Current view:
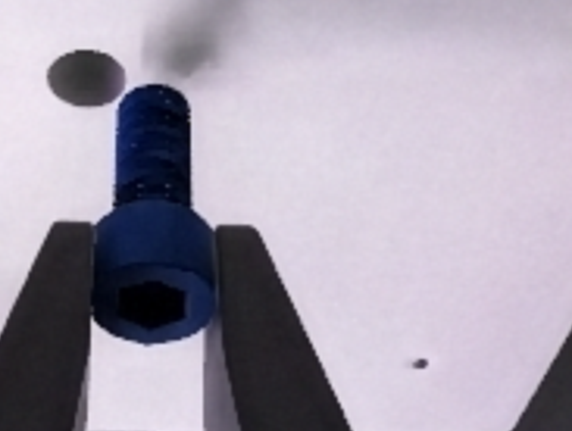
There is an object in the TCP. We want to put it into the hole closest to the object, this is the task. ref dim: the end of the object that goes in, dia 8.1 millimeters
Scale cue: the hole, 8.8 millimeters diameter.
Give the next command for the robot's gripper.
Tilt the object's rear end 4.4° farther from the camera, pivoting on its leading end. Move the object 7.6 mm left and 0.7 mm farther from the camera. Then push it straight in.
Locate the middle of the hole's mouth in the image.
(87, 79)
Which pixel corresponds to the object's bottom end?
(153, 108)
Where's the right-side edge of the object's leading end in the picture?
(190, 109)
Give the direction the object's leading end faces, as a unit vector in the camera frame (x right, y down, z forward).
[0.03, -0.69, 0.73]
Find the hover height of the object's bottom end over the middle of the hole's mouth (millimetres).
4.9
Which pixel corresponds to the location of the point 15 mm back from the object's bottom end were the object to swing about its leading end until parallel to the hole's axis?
(152, 212)
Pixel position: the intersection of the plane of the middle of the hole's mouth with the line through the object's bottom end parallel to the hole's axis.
(153, 78)
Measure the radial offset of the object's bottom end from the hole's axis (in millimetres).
7.6
